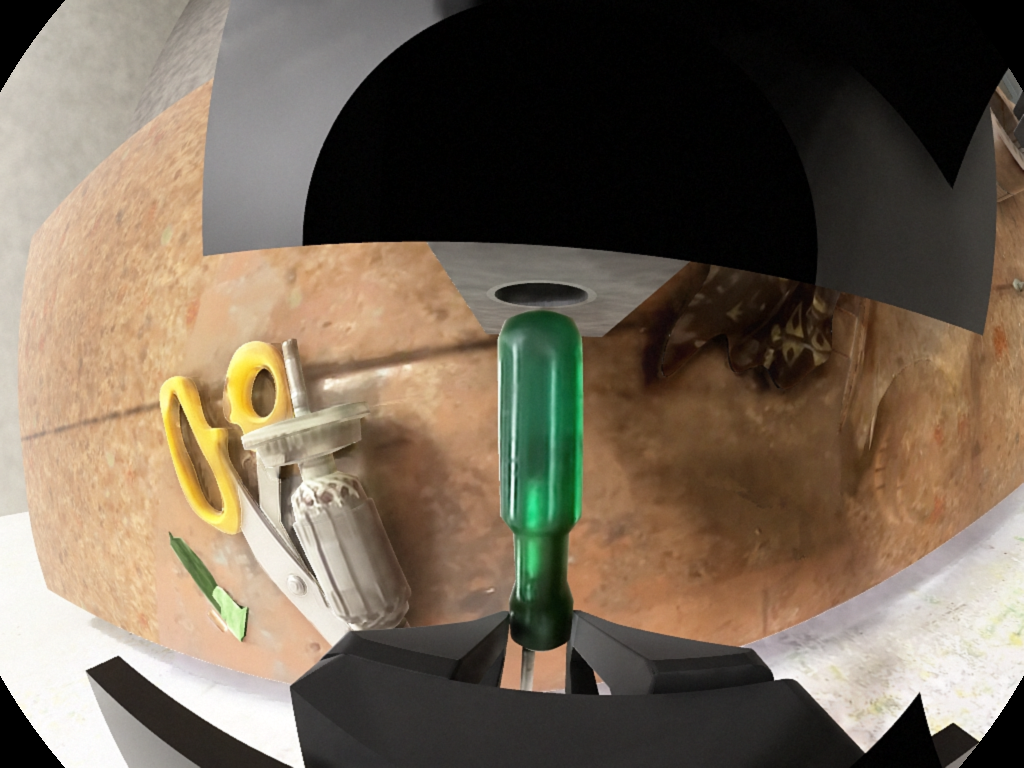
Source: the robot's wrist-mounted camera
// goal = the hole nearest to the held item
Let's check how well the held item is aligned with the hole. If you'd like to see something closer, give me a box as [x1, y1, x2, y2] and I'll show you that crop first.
[320, 270, 710, 660]
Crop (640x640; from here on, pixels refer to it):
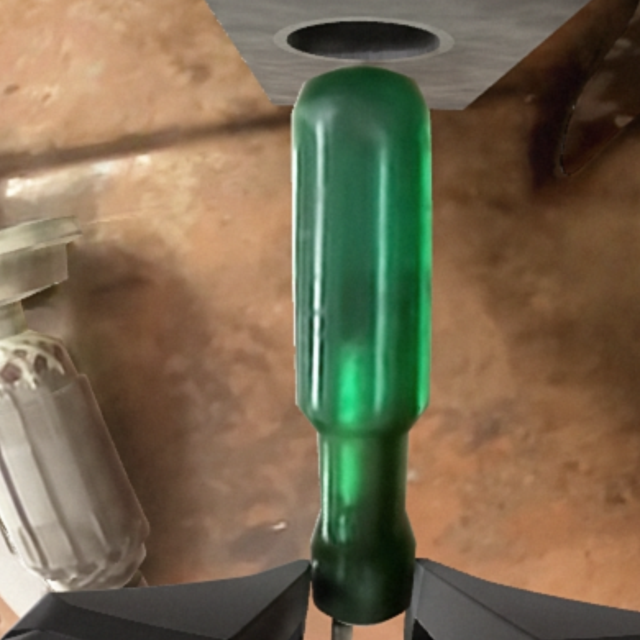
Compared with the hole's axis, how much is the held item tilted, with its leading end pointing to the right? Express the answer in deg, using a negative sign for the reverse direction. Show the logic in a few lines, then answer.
Leading end at (360, 68)
50 mm back along its center line: (361, 361)
If it were straight, that would be at (353, 359)
The difference has a component of 8.8 px to the right
At about 5.86 px/mm, that's 8.8 / 5.86 = 1.5 mm
Its tail end leans asin(1.5 / 50) = 2° that way, so its leading end points to the left
So: -2
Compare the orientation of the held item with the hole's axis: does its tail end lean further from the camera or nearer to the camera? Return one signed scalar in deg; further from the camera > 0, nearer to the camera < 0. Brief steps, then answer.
If it were straight, the held item would be seen about 78° from end-on
It's seen about 76° from end-on
Its tail end leans 78 - 76 = 2° nearer to the camera, so its leading end points further from the camera
So: -2
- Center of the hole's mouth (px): (363, 42)
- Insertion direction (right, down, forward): [0.03, -1.00, 0.03]
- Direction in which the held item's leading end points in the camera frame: [0.00, -1.00, 0.06]
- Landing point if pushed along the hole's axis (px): (360, 46)
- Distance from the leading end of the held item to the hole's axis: 2.8 mm
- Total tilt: 2°
